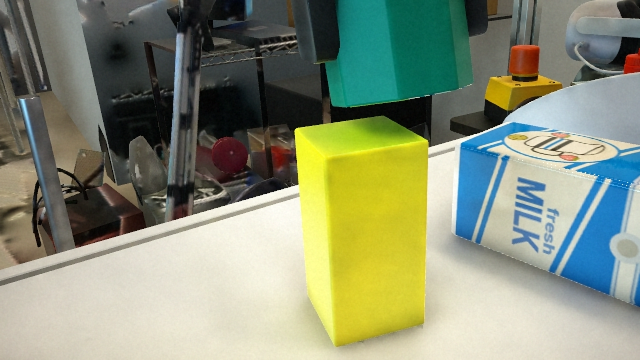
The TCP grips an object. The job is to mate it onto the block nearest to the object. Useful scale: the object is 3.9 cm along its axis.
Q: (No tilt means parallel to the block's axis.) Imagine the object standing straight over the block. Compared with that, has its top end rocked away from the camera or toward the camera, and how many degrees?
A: Away from the camera, 10 degrees.
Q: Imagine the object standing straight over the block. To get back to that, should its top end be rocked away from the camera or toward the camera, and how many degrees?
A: Toward the camera, 10 degrees.
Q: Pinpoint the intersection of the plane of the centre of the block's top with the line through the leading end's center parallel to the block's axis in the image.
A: (401, 125)
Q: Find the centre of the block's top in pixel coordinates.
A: (357, 133)
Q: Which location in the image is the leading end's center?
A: (401, 95)
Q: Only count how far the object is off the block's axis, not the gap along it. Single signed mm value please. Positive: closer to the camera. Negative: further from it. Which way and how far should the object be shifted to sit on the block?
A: 6.5
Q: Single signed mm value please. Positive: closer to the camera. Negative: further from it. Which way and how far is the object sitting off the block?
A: -6.5
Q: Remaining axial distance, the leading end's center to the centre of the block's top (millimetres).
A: 8.8 mm
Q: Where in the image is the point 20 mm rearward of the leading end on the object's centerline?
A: (391, 23)
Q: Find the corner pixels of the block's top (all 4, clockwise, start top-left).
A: (292, 127), (384, 114), (430, 139), (323, 157)
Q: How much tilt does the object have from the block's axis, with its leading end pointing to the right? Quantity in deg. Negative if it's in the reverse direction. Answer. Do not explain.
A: 8
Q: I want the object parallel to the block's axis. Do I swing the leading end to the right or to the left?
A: left
